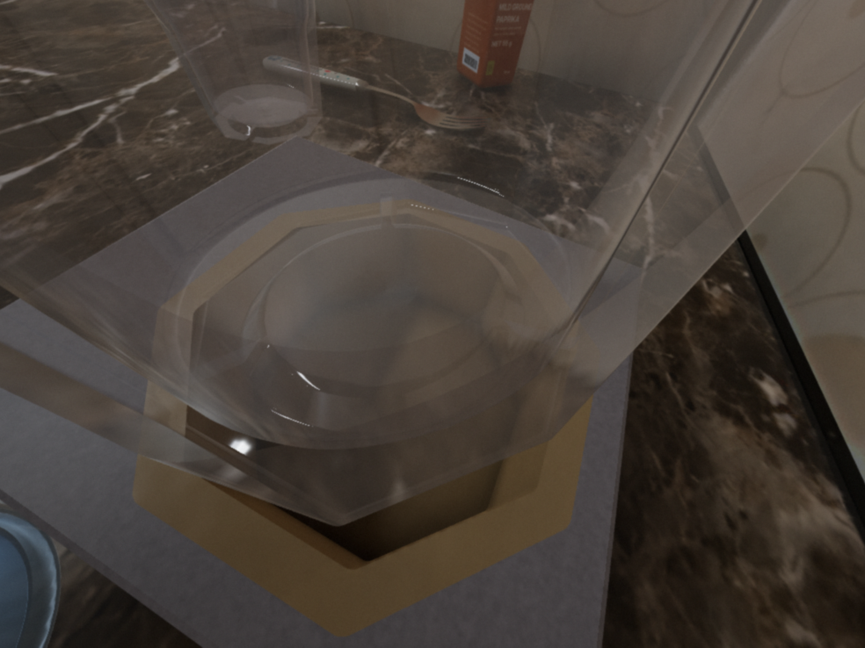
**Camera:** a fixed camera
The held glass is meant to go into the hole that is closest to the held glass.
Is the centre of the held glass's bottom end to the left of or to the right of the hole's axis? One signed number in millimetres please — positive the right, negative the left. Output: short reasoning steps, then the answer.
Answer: Bottom at (387, 302), hole at (389, 331)
Gap along the axis ≈ 8.8 mm
Pushed straight in, it lands at (387, 329)
Its miss has a component of 2.2 px to the left
Scale that way ≈ 5.15 px/mm
Offset = 2.2 / 5.15 = 0.4 mm
Final answer: -0.4
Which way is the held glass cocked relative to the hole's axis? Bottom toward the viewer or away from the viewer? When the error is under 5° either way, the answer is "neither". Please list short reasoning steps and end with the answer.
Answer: If it were straight, the held glass would be seen about 37° from end-on
It's seen about 46° from end-on
Its back end leans 46 - 37 = 9° away from the viewer, so its bottom points toward the viewer
Final answer: toward
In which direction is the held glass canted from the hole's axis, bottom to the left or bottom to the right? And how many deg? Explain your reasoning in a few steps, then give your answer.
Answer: Bottom at (387, 302)
30 mm back along its center line: (350, 107)
If it were straight, that would be at (383, 124)
The difference has a component of 34.5 px to the left
At about 9.76 px/mm, that's 34.5 / 9.76 = 3.5 mm
Its back end leans asin(3.5 / 30) = 7° that way, so its bottom points to the right
Final answer: 7° right
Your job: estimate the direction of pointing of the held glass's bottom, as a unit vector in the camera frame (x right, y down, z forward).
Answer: [0.01, 0.69, 0.72]
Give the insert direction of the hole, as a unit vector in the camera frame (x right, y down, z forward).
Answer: [-0.12, 0.58, 0.80]
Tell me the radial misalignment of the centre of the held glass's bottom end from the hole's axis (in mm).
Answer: 0.6
